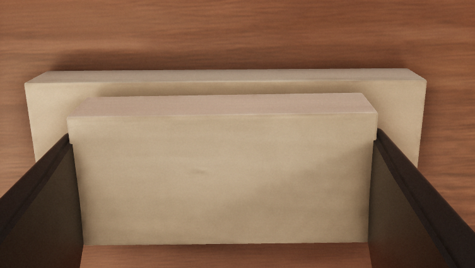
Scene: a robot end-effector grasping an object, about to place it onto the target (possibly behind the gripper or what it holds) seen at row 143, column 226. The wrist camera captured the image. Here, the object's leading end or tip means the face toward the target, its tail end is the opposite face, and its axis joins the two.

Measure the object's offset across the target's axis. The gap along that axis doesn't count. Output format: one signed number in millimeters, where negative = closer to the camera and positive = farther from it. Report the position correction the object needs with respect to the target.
-2
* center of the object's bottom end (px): [225, 155]
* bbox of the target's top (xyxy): [21, 77, 429, 203]
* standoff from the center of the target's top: 3 mm
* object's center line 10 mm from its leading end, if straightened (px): [224, 172]
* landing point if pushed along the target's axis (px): [226, 151]
